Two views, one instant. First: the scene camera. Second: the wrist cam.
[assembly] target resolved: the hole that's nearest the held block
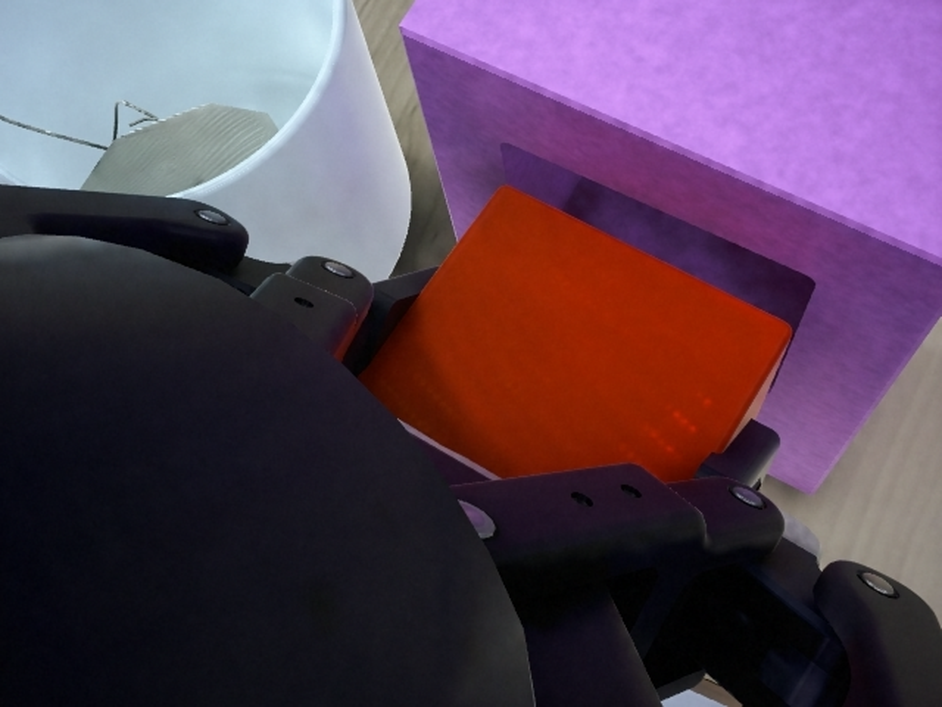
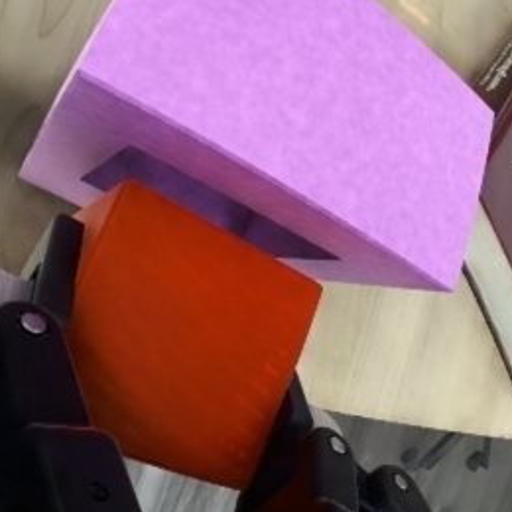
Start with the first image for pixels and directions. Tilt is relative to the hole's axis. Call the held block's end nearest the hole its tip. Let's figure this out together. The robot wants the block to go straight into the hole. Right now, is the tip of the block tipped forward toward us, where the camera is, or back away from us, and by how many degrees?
Back away from us, 5.8 degrees.
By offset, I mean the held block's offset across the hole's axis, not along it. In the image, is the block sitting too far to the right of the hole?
Yes
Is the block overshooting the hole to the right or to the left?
right
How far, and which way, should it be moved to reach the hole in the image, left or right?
1.9 mm left
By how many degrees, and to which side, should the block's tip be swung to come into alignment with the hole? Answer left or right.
2.9 degrees, left
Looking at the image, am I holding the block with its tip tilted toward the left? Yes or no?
No
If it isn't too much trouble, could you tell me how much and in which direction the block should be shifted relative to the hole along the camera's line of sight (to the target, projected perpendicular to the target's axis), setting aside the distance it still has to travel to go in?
1.9 mm toward the camera
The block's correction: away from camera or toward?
Toward the camera.
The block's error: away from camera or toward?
Away from the camera.
